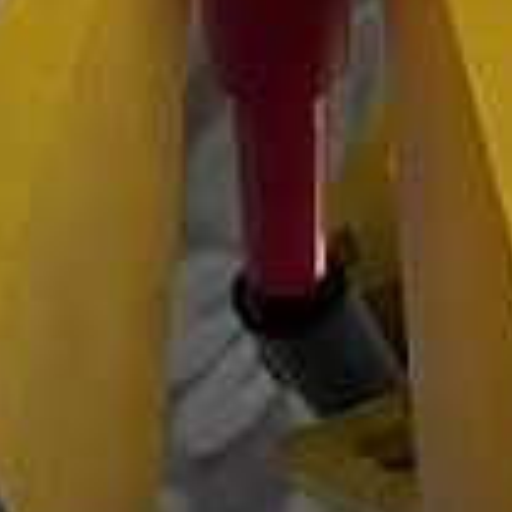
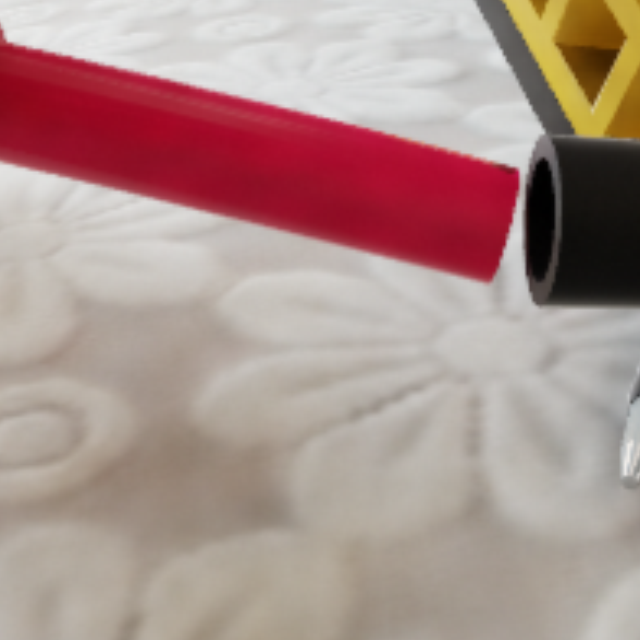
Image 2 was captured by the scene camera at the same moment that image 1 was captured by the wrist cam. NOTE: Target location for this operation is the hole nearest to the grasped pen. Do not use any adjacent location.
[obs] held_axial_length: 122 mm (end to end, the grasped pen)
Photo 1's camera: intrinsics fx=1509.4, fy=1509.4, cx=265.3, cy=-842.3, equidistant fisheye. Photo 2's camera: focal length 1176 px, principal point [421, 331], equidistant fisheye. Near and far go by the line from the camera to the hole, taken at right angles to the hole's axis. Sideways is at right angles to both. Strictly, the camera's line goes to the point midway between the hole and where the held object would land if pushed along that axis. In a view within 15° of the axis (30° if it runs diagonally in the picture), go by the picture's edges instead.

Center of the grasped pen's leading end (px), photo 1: [284, 262]
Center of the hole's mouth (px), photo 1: [289, 290]
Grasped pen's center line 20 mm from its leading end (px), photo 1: [280, 155]
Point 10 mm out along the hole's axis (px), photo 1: [259, 245]
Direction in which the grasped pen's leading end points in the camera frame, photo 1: [0.03, 0.93, 0.36]
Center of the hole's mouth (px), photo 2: [540, 220]
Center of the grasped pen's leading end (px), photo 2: [503, 226]
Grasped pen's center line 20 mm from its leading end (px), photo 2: [194, 148]
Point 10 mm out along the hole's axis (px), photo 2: [378, 214]
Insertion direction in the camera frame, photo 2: [0.99, 0.02, 0.13]
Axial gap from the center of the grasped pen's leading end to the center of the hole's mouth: 1.9 mm
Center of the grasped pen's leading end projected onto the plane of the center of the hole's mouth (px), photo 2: [532, 227]
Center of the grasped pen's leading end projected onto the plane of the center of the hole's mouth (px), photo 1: [290, 270]

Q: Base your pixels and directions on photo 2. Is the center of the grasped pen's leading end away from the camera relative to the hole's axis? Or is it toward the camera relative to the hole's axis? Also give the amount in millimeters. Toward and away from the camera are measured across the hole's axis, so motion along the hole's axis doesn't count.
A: 2.1 mm away

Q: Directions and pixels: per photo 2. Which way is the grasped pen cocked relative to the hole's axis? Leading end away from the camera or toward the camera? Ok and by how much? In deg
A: 4 degrees toward

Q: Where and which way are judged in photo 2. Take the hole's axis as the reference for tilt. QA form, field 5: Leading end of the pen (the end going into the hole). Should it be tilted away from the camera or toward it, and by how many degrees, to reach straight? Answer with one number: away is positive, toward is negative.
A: 4°

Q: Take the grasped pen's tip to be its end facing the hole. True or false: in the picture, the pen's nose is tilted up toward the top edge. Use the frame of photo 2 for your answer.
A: False

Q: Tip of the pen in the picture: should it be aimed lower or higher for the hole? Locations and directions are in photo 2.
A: higher

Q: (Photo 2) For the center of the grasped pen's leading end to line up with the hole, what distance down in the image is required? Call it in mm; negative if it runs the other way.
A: -0.5
